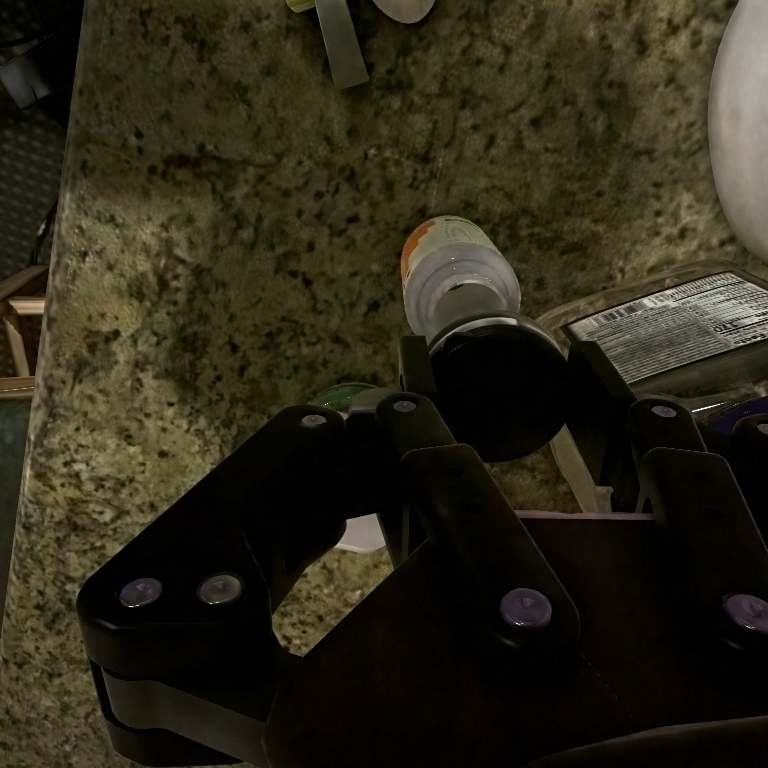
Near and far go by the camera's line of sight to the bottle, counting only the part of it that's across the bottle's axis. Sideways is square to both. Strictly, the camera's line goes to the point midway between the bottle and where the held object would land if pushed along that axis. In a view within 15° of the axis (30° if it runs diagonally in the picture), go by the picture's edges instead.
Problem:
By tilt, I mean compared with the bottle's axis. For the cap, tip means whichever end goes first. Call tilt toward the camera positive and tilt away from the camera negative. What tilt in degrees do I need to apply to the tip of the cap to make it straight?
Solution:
-4°
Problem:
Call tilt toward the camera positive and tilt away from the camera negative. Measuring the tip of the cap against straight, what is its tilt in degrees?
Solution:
+4°
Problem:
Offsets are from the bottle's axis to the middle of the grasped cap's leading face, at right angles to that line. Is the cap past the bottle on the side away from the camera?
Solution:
No
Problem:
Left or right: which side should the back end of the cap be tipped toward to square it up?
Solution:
Right
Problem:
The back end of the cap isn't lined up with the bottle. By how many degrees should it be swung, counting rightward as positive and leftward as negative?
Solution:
+3°
